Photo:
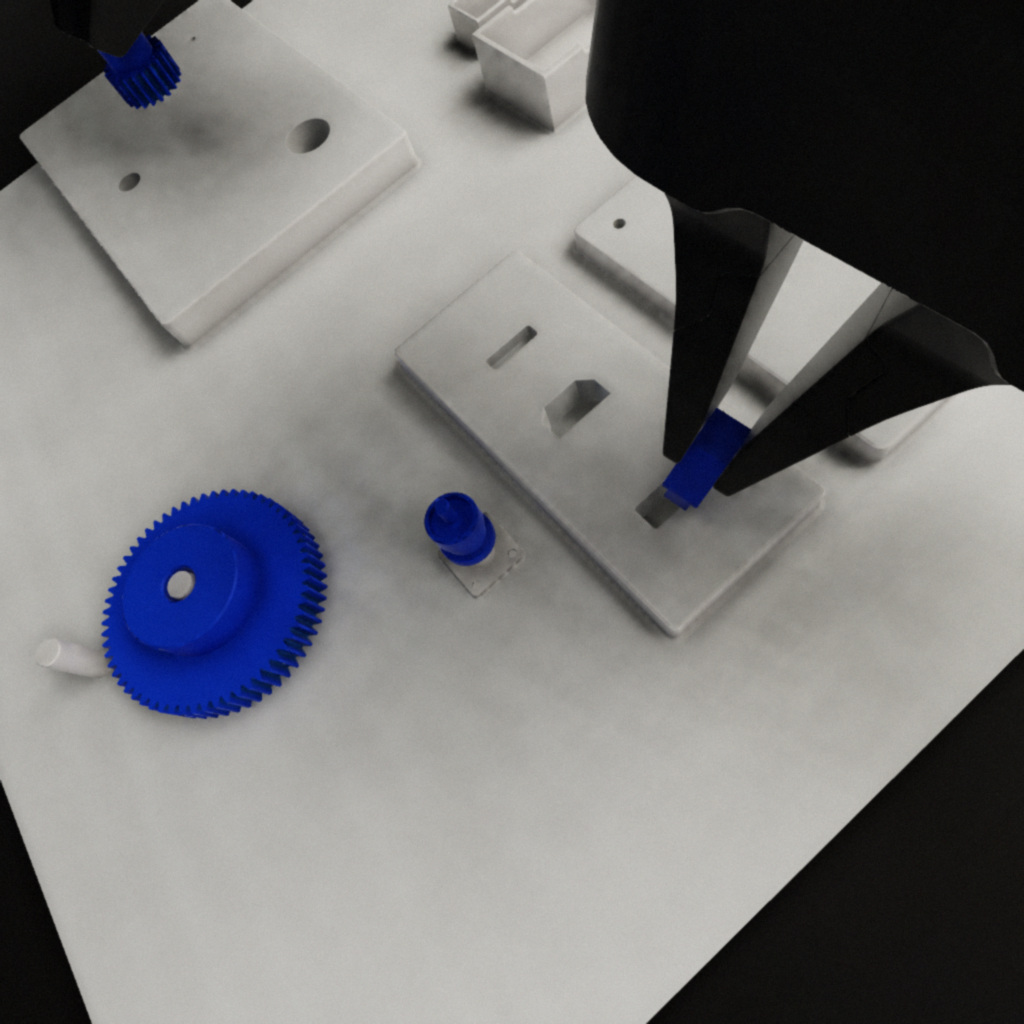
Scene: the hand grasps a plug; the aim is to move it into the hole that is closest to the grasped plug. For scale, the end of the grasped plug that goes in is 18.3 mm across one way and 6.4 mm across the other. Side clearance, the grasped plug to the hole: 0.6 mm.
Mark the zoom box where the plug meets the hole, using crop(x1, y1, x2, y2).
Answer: crop(590, 410, 820, 640)
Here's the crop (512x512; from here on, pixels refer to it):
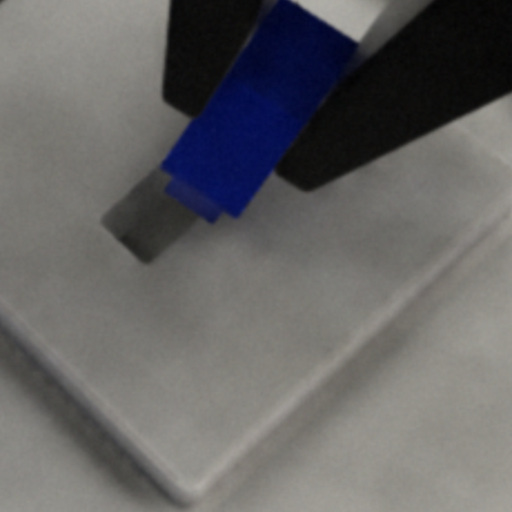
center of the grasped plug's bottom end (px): (234, 143)
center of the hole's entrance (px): (185, 184)
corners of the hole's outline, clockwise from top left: (96, 220), (224, 106), (274, 148), (145, 265)
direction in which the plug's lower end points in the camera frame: [0.05, 0.25, 0.97]
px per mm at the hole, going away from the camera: 8.3
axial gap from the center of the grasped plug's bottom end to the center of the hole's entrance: 2 mm
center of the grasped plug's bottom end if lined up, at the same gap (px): (185, 178)
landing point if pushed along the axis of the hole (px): (234, 149)

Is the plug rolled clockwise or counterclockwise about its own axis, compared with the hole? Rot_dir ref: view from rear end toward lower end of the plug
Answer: counterclockwise

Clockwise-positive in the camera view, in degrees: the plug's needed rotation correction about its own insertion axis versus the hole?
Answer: 12.3°

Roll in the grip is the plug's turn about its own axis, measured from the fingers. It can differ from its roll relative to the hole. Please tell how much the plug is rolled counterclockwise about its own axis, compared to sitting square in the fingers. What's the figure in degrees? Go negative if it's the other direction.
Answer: -1.2

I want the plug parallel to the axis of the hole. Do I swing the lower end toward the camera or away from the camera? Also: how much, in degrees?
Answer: toward, 7.5°

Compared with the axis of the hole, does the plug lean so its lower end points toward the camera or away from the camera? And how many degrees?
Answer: away, 7.5°

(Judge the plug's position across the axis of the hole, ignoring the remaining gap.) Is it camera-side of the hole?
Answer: No.
